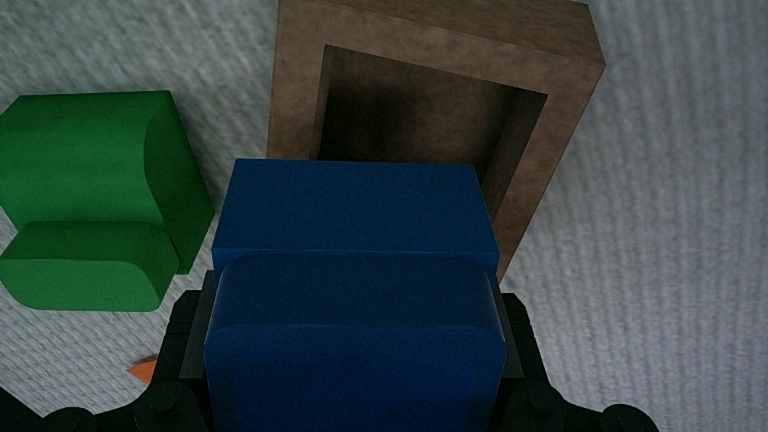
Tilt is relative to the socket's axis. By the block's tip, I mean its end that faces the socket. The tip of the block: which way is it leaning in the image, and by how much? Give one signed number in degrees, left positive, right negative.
7.8°

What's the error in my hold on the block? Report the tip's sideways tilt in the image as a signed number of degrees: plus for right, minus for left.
-7.8°

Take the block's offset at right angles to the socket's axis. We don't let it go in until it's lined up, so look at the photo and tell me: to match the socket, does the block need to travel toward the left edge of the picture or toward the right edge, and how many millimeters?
Toward the right edge, 13 mm

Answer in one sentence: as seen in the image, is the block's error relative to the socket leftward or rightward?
Its error is leftward.

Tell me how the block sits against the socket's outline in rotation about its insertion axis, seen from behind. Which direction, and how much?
Counterclockwise, 7.5 degrees

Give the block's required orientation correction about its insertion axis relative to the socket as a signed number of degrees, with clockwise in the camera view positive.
7.5°

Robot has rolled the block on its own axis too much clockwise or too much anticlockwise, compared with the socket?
anticlockwise

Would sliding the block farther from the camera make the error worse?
Yes

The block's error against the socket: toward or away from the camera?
Away

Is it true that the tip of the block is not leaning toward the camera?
Yes

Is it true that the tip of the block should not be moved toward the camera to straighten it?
No

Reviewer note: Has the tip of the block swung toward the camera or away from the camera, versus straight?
The tip has swung 7.5° away from the camera.
